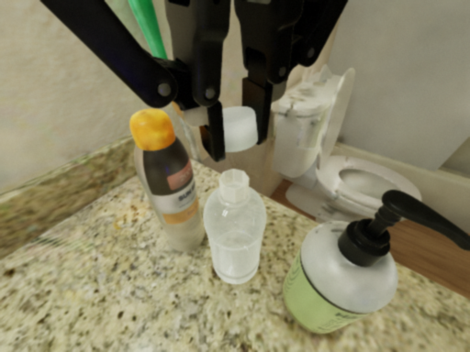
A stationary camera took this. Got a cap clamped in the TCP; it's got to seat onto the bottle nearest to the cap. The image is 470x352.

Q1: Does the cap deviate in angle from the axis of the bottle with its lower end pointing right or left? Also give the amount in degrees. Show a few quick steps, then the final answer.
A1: Lower end at [235, 141]
10 mm back along its center line: [233, 127]
If it were straight, that would be at [235, 128]
The difference has a component of 2.1 px left
At about 1.6 px/mm, that's 2.1 / 1.6 = 1.3 mm
Its rear end leans asin(1.3 / 10) = 7° that way, so its lower end points right
So: 7 degrees right
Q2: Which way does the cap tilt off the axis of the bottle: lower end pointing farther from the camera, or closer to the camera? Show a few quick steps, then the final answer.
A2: If it were straight, the cap would be seen about 57° from end-on
It's seen about 65° from end-on
Its rear end leans 65 - 57 = 8° farther from the camera, so its lower end points closer to the camera
So: Closer
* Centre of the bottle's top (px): [233, 178]
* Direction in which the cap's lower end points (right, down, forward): [0.15, 0.81, 0.57]
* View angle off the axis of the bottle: 46 degrees
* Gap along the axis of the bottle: 33.7 mm
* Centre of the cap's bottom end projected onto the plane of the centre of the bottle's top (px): [236, 178]
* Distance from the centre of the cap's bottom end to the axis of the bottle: 2.0 mm
